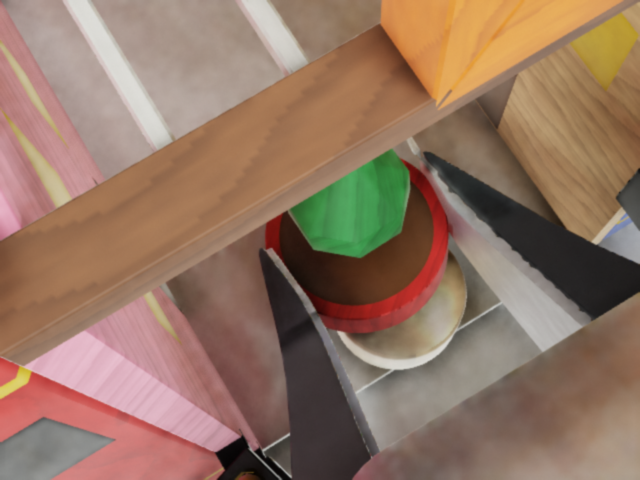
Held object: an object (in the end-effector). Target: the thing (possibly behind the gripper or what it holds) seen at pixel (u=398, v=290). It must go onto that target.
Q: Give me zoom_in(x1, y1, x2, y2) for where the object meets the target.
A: zoom_in(230, 70, 570, 410)
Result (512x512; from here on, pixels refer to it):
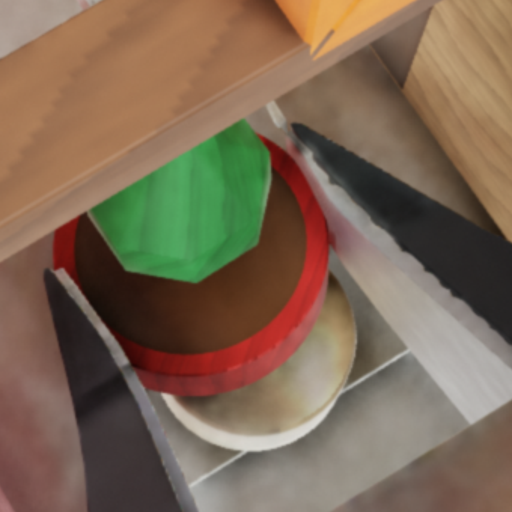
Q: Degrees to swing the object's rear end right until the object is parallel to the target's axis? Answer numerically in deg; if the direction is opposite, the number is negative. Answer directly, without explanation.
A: 4.4
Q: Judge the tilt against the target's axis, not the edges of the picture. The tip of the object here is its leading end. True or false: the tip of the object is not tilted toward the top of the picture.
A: True
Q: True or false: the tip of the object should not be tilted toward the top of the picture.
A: False
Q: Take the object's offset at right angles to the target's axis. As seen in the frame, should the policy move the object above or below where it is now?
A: Below
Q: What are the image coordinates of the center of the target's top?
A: (253, 331)
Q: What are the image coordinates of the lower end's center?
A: (195, 268)
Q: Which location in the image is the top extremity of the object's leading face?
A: (194, 148)
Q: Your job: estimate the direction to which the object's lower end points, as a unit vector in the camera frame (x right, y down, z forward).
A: [0.11, 0.36, 0.93]
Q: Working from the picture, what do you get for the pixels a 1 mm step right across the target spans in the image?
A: 6.9
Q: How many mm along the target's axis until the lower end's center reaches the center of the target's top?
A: Can't tell exactly when looking along the axis: probably 0 to 18 mm. A look from the side would help.
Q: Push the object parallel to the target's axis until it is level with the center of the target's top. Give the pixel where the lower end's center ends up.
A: (194, 277)
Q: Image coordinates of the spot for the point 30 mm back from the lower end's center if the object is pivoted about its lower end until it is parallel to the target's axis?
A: (195, 206)
